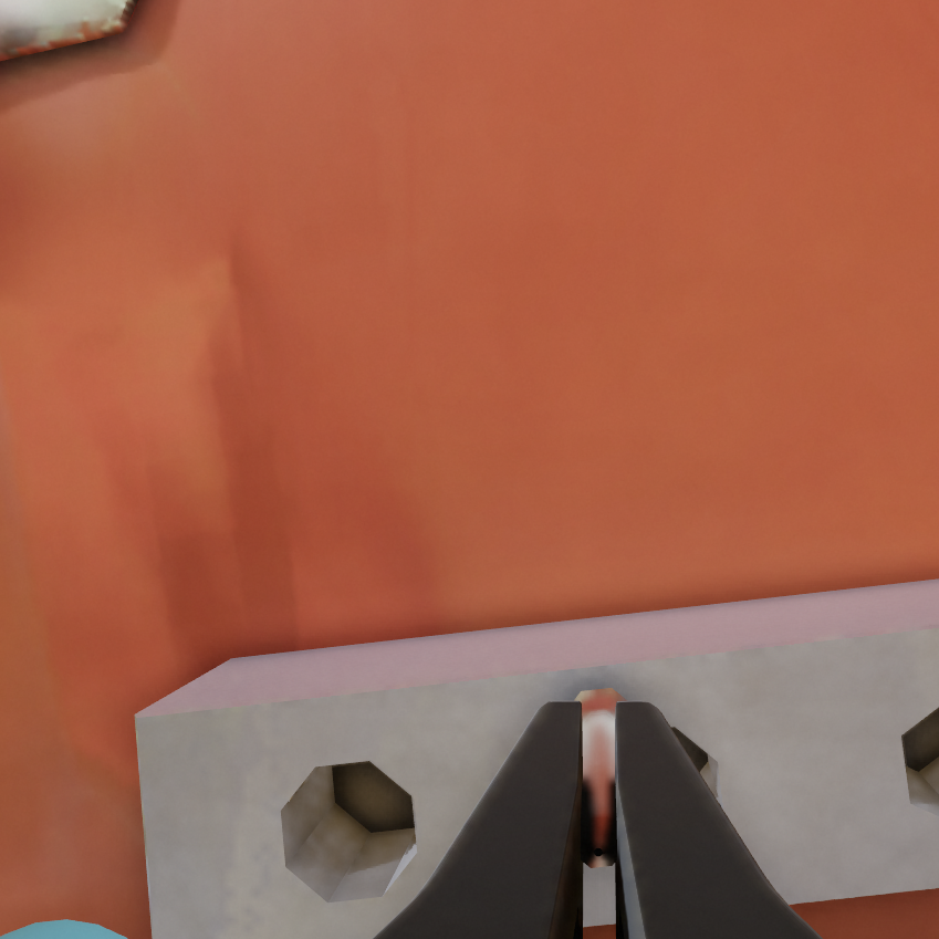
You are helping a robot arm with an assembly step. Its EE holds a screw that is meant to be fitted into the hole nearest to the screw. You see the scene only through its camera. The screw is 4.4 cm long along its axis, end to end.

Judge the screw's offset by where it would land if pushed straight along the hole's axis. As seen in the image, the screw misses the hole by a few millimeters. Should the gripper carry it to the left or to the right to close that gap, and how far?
To the right, 5 mm

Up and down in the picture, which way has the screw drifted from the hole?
Up

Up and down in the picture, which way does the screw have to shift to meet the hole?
Down

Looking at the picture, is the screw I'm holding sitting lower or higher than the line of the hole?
higher
